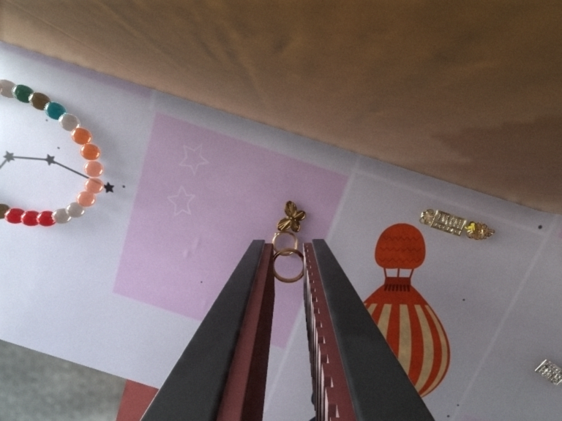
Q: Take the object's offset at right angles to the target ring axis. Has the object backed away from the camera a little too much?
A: No

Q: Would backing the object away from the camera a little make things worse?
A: No

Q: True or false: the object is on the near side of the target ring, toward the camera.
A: True

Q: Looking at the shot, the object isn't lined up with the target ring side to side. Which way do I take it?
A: Left
